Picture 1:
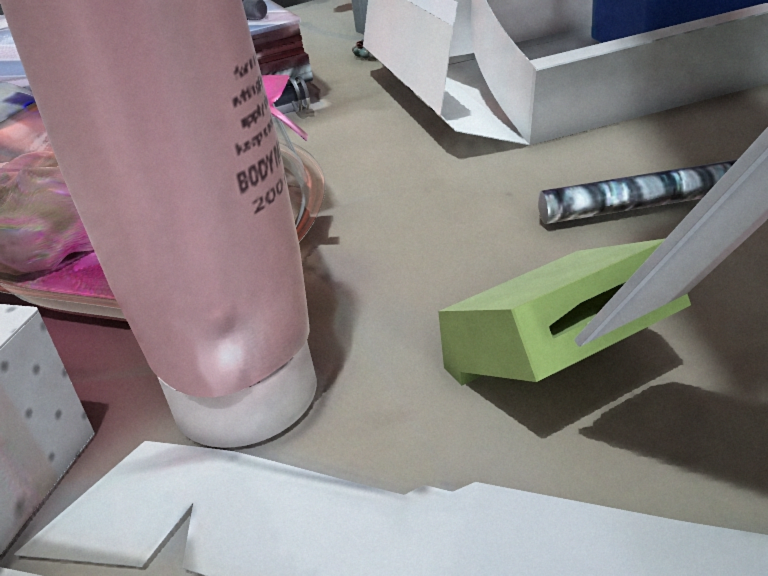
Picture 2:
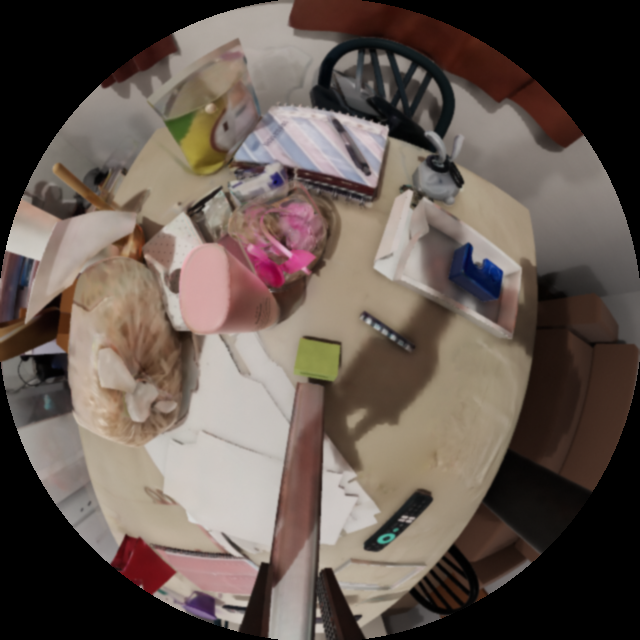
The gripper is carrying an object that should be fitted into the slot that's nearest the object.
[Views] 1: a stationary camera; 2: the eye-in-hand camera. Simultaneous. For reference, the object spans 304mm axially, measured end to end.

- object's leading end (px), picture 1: (630, 313)
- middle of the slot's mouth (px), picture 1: (605, 302)
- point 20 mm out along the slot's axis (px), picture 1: (665, 300)
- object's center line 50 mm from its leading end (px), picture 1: (764, 179)
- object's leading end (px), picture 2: (311, 384)
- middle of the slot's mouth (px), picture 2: (314, 375)
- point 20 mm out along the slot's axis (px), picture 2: (312, 392)
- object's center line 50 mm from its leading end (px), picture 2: (307, 421)
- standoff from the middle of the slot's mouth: 10.5 mm
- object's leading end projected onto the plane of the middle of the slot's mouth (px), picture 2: (312, 375)
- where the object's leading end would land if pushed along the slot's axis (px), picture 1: (600, 314)
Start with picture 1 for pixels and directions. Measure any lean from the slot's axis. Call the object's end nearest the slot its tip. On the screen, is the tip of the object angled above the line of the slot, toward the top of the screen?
No
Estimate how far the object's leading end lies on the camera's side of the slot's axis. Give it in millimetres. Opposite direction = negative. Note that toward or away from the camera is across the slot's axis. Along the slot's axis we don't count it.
1.6
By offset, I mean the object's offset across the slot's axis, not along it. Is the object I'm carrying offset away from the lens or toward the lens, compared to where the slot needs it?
It's offset toward the lens.
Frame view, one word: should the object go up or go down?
up
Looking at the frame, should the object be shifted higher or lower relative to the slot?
Higher
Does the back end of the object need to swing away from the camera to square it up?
Yes
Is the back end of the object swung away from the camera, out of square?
No
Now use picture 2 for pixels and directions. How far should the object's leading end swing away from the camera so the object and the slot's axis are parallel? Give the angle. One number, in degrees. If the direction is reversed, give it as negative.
-27
